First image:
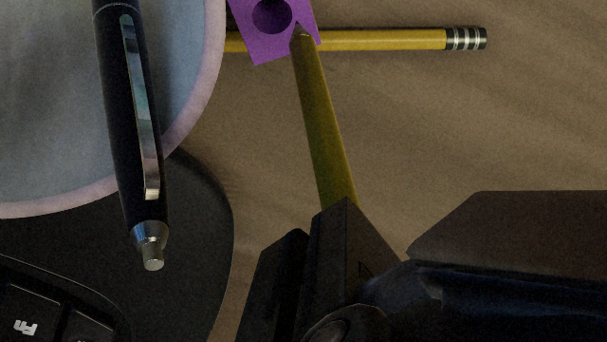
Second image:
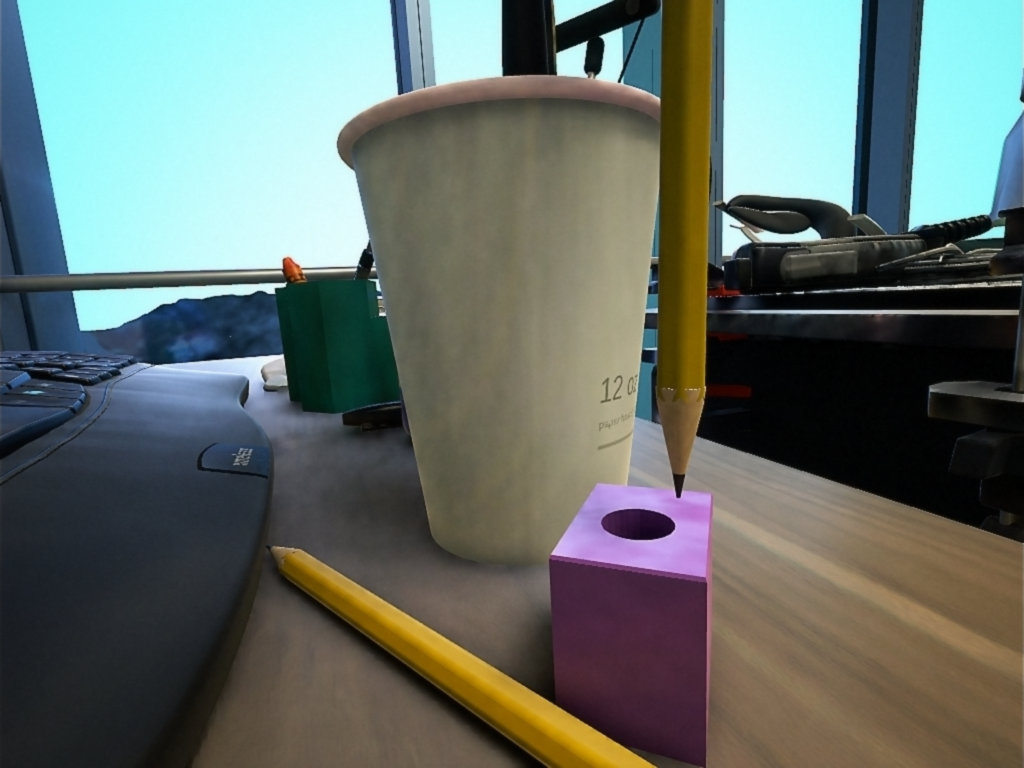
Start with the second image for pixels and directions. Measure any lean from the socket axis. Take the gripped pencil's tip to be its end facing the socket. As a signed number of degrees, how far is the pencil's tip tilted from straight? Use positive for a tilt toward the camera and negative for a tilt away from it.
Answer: +4.1°
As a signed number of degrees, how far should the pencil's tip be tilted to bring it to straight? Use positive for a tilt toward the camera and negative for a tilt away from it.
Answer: -4.1°
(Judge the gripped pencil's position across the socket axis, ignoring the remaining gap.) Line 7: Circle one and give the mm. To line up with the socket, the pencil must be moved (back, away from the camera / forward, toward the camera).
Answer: Back, away from the camera, 2.1 mm
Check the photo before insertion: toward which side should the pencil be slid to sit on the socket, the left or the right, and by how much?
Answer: The left, 6.4 mm
